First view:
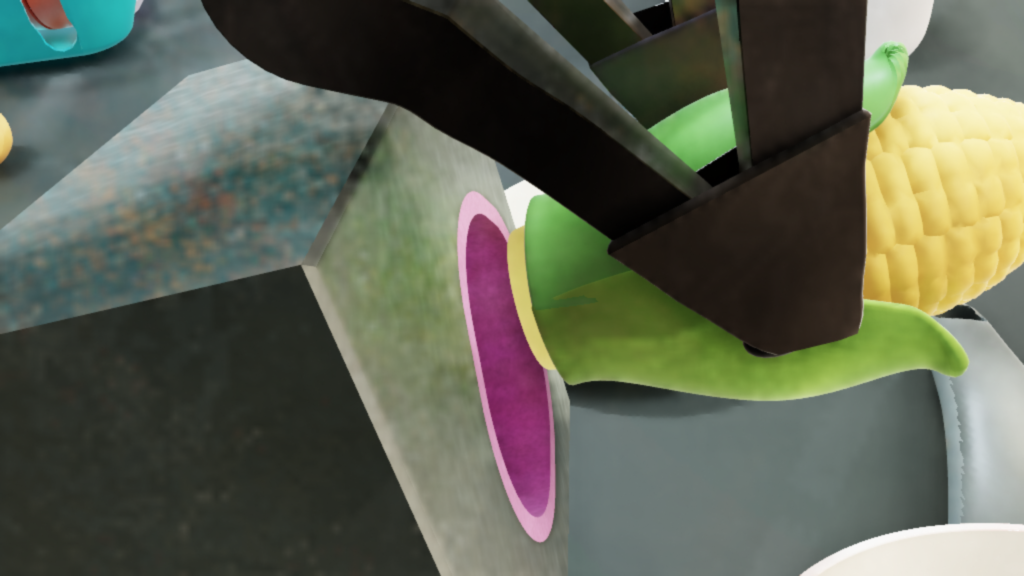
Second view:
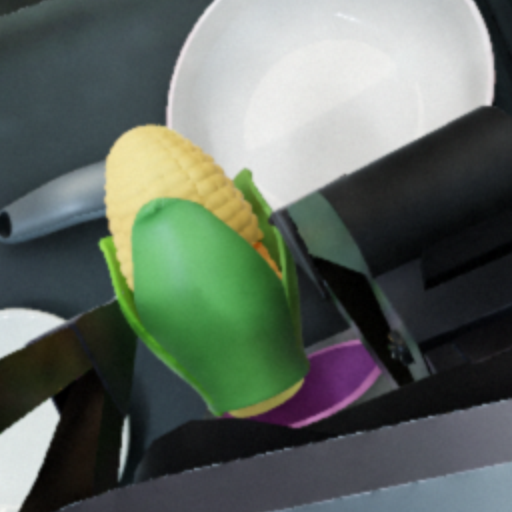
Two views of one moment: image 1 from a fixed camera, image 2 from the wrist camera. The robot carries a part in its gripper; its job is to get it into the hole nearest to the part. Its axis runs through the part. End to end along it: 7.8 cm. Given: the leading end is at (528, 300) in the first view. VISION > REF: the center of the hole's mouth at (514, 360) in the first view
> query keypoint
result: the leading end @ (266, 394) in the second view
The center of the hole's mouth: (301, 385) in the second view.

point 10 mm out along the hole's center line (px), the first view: (579, 347)
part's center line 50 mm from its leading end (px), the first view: (859, 218)
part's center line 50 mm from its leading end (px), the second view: (182, 228)
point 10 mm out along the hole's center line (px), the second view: (285, 353)
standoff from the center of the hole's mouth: 3.0 mm
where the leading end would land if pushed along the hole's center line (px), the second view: (271, 404)
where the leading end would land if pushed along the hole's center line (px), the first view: (510, 304)
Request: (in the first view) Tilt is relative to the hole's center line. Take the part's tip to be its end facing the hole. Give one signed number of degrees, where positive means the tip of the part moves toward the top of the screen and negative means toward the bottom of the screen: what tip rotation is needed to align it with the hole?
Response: 2
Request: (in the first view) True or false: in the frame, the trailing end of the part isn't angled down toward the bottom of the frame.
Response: True
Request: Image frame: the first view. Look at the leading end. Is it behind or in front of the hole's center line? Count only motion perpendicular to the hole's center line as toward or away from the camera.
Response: behind
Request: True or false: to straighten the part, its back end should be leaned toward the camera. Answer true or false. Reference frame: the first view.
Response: false
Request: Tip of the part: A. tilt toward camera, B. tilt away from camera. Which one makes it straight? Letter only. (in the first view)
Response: A
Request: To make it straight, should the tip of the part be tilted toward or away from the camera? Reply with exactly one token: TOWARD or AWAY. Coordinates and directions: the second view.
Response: TOWARD
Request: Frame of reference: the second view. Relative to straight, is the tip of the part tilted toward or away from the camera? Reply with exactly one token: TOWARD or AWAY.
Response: AWAY
